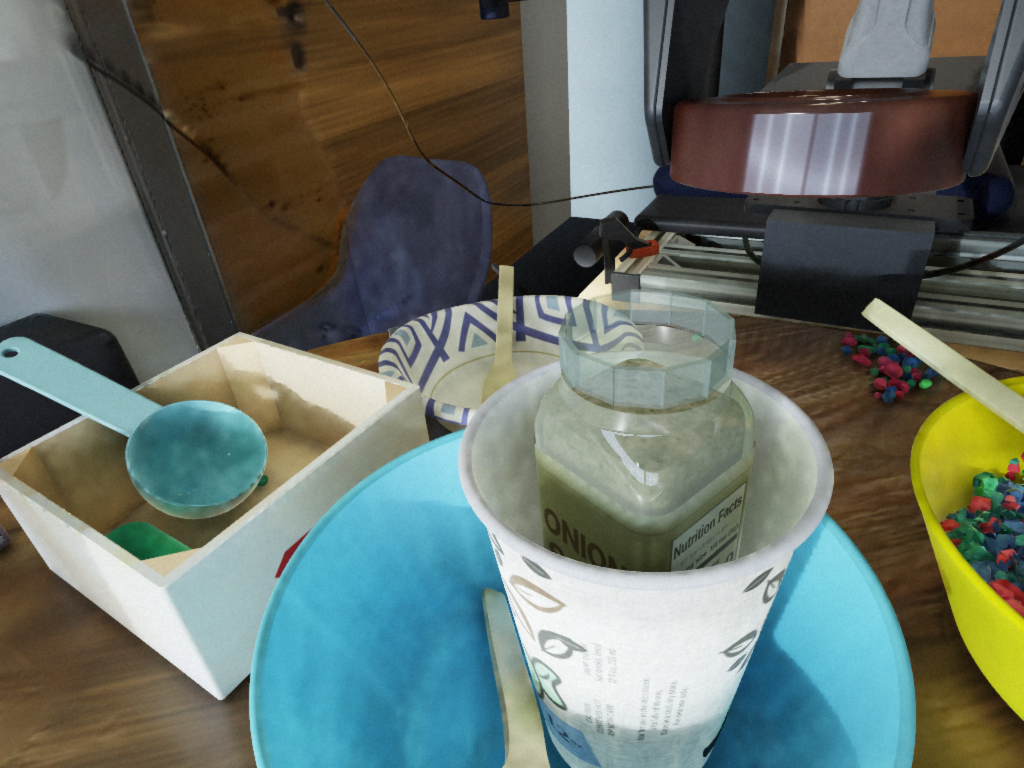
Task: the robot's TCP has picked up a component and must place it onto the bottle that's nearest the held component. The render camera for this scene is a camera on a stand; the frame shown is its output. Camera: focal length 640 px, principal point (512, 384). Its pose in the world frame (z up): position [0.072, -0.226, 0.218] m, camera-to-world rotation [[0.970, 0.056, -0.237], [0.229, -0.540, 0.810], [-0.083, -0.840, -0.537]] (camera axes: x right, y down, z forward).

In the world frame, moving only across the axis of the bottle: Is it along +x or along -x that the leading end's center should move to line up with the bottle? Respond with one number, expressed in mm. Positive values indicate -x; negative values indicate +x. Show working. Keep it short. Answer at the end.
Move right ≈ -26.6 mm, along [1.00, -0.06, 0.00]
Move farther from the camera ≈ 10.7 mm, along [0.06, 1.00, 0.00]
x: -26.6 × 1.0 + 10.7 × 0.06 = -26.0 mm
Answer: 26.0
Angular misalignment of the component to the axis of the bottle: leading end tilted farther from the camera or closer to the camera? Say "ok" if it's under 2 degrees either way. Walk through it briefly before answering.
If it were straight, the component would be seen about 75° from end-on
It's seen about 82° from end-on
Its back end leans 82 - 75 = 7° farther from the camera, so its leading end points closer to the camera
Answer: Closer
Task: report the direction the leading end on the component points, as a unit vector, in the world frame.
[-0.01, -0.13, -0.99]
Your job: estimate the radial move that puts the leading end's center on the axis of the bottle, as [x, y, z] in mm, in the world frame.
[-25.9, 12.3, 0.0]
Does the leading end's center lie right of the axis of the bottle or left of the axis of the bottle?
Right
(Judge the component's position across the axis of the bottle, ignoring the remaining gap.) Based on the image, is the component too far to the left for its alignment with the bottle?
No
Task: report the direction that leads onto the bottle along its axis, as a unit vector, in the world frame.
[0.00, 0.00, -1.00]
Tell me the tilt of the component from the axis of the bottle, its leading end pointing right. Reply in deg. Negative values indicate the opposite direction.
0
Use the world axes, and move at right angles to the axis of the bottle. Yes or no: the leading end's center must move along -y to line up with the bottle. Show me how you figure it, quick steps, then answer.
Move right ≈ -26.6 mm, along [1.00, -0.06, 0.00]
Move farther from the camera ≈ 10.7 mm, along [0.06, 1.00, 0.00]
y: -26.6 × -0.06 + 10.7 × 1.0 = 12.3 mm
Answer: No
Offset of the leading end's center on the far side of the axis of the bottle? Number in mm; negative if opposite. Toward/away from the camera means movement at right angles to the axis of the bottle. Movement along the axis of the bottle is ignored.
-10.7
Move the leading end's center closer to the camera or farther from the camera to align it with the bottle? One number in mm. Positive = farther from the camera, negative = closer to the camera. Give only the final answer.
10.7
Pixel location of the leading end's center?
(805, 175)
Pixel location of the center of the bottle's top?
(645, 325)
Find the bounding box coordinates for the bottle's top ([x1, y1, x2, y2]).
[559, 289, 736, 370]
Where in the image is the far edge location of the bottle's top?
(655, 289)
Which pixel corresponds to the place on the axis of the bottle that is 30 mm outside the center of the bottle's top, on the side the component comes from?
(650, 190)
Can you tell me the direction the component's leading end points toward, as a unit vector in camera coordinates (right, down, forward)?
[0.04, 0.90, 0.43]
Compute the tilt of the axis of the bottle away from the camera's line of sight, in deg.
62 degrees
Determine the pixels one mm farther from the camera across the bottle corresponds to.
2.1
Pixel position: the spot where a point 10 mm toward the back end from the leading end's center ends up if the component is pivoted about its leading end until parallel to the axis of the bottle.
(815, 111)
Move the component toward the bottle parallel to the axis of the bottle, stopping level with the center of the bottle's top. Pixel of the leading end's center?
(776, 358)
